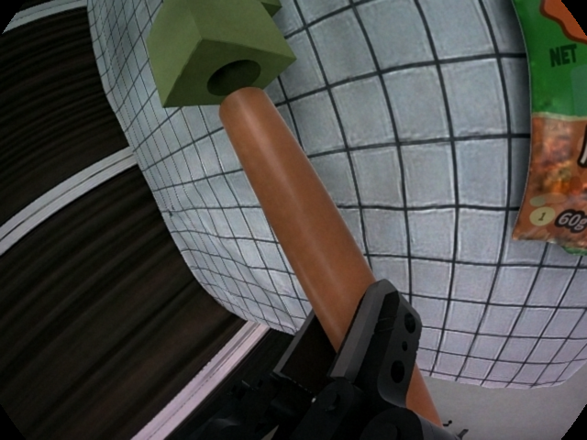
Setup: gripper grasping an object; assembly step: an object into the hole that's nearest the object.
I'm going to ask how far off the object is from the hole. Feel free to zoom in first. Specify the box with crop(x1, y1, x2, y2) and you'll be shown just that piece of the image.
crop(110, 10, 410, 310)
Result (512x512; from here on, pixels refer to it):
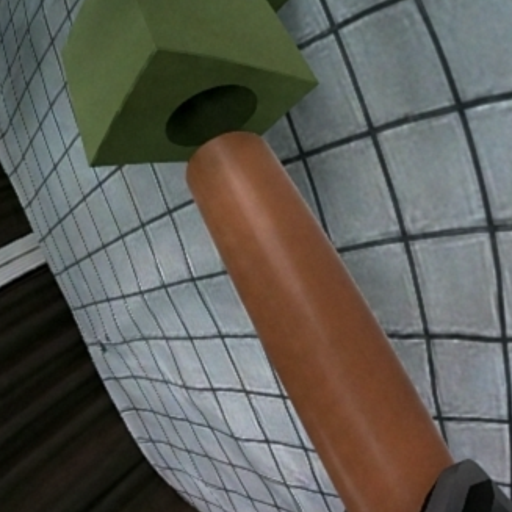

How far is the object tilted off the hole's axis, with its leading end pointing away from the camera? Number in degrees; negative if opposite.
16

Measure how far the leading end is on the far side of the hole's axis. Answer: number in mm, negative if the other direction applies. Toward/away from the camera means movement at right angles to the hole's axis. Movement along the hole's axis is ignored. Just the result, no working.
0
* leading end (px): x=227, y=164
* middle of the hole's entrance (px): x=212, y=117
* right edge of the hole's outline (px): x=257, y=98
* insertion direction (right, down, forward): [-0.41, -0.91, -0.05]
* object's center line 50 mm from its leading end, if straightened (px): x=296, y=320
